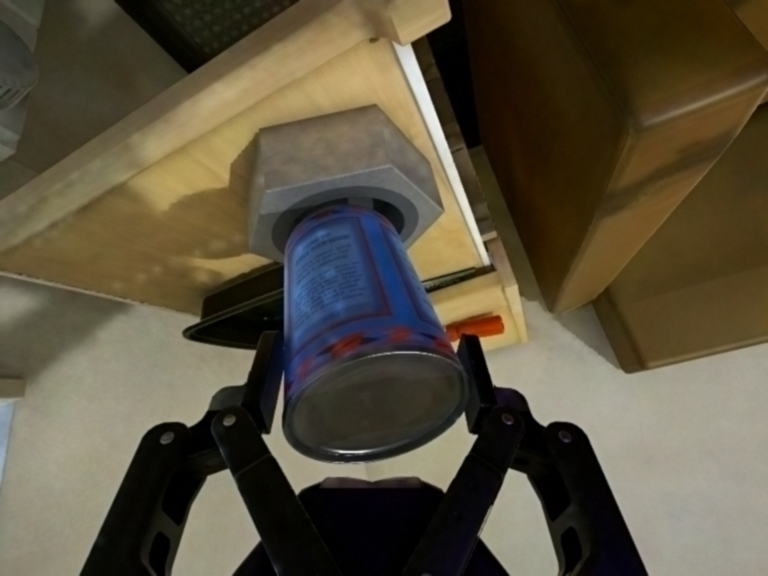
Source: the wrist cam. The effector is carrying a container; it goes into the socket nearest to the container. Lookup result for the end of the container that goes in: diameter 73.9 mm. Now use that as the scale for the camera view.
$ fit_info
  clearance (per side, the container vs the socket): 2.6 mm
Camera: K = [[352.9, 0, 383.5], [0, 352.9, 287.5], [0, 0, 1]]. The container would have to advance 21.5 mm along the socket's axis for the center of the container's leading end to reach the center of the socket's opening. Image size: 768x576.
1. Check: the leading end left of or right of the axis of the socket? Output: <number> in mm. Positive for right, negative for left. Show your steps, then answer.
Leading end at x=344, y=257, socket at x=347, y=233
Gap along the axis ≈ 21.5 mm
Pushed straight in, it lands at x=339, y=228
Its miss has a component of 6.9 px left
Scale that way ≈ 1.5 px/mm
Offset = 6.9 / 1.5 = 4.6 mm
So: -4.6
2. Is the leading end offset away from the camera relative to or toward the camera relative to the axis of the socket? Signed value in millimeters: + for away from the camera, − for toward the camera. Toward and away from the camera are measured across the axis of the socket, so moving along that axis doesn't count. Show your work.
Leading end at x=344, y=257, socket at x=347, y=233
Gap along the axis ≈ 21.5 mm
Pushed straight in, it lands at x=339, y=228
Its miss has a component of 5.7 px toward the camera
Scale that way ≈ 0.78 px/mm
Offset = 5.7 / 0.78 = 7.3 mm
So: -7.3
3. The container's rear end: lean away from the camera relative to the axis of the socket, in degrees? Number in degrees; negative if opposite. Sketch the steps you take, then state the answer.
If it were straight, the container would be seen about 63° from end-on
It's seen about 34° from end-on
Its rear end leans 63 - 34 = 29° toward the camera, so its leading end points away from the camera
So: -29
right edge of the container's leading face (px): x=400, y=247
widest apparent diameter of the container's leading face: 116 px
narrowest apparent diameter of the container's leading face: 97 px
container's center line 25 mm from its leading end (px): x=350, y=281
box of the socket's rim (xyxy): [287, 197, 404, 260]
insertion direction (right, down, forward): [-0.19, -0.92, 0.35]
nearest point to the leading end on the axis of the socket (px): x=352, y=261
